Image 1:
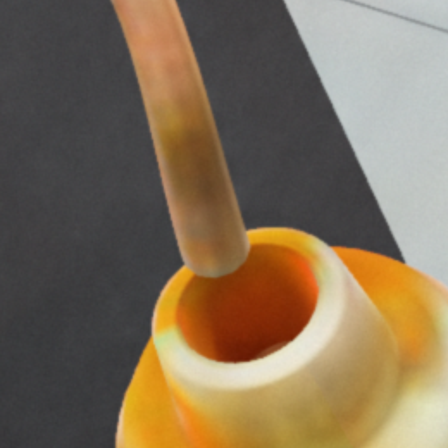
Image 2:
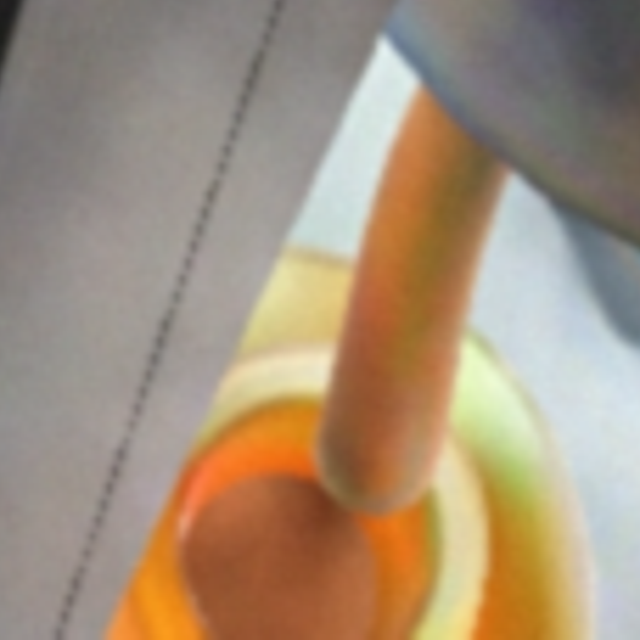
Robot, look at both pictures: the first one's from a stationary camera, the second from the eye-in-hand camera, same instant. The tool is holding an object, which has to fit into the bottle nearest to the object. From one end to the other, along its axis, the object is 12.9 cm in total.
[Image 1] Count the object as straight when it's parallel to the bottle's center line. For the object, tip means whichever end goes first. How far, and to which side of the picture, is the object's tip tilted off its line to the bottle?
2° to the left

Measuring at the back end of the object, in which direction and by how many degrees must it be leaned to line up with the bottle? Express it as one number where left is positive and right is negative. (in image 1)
+2°

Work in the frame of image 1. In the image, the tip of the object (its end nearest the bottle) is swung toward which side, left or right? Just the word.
left

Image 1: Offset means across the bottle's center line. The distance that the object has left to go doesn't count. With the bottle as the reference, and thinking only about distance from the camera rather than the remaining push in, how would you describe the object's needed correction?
Further from the camera

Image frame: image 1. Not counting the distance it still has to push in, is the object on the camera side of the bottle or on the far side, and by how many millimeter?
On the camera side, 2.6 mm.

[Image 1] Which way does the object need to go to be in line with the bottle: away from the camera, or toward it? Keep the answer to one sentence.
It needs to go away from the camera.

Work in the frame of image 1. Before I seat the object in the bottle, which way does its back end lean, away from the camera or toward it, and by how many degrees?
Toward the camera, by 4 degrees.

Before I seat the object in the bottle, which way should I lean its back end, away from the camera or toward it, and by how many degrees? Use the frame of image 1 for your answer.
Away from the camera, by 4 degrees.

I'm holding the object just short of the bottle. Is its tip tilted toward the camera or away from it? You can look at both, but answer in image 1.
Away from the camera.
